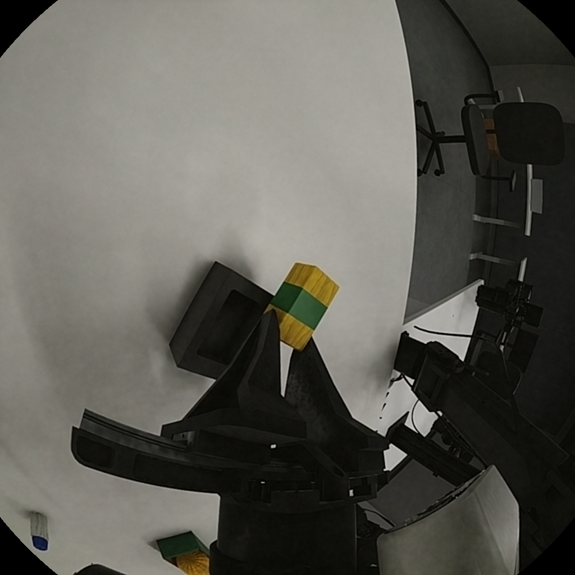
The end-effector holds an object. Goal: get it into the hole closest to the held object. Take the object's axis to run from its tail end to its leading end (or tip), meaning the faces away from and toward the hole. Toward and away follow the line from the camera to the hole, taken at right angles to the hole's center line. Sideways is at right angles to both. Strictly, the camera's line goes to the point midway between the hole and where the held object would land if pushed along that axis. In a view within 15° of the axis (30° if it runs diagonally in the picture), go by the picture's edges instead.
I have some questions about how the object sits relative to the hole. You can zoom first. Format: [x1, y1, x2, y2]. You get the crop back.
[120, 180, 360, 420]
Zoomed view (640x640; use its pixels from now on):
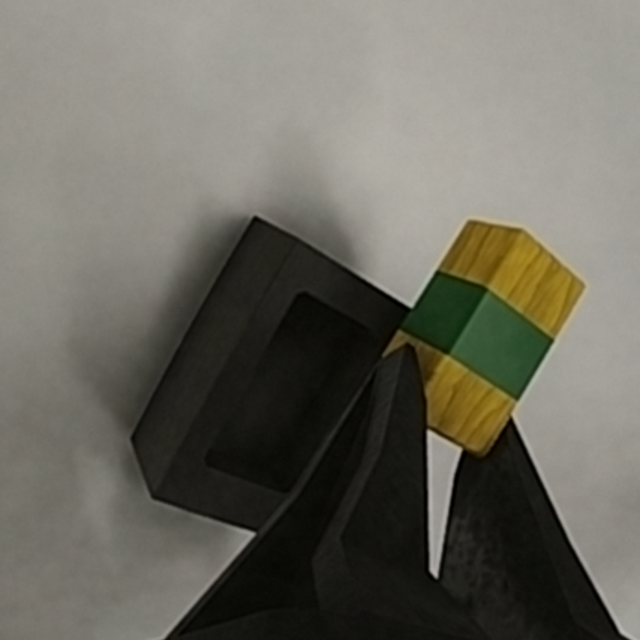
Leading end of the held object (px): (451, 324)
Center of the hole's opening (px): (293, 398)
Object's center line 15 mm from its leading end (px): (486, 339)
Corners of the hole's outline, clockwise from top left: (299, 288), (382, 335), (289, 496), (200, 463)
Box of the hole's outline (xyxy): [200, 288, 382, 496]
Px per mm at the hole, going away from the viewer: 3.6
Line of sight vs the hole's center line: 32°
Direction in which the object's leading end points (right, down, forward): [-0.50, -0.18, 0.85]
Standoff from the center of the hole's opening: 11 mm
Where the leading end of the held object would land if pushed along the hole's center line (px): (427, 311)

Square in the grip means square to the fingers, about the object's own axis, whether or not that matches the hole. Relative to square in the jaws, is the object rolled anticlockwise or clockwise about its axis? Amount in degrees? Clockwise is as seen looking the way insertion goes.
0°

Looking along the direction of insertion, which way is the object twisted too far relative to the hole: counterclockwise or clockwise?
clockwise

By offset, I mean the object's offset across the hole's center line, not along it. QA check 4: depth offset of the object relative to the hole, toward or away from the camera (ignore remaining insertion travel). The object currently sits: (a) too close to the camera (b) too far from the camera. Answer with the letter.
b

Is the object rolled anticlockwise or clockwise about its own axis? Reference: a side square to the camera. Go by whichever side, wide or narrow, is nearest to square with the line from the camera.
Clockwise

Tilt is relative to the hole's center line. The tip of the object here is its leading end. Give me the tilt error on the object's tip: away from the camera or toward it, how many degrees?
Away from the camera, 6°
